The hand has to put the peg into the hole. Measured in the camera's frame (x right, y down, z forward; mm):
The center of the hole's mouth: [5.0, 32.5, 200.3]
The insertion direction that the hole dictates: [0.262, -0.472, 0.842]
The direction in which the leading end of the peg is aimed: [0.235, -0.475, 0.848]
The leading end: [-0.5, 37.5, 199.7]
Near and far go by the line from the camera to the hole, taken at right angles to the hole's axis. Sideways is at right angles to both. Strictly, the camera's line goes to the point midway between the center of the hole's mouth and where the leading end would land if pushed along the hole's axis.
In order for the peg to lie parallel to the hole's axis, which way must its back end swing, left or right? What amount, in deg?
left, 1°
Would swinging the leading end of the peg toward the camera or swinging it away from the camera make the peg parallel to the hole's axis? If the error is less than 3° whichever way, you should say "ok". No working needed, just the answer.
ok
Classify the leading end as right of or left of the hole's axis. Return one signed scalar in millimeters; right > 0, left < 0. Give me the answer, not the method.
-3
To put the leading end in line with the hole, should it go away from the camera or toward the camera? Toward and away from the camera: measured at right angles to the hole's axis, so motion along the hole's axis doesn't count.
toward
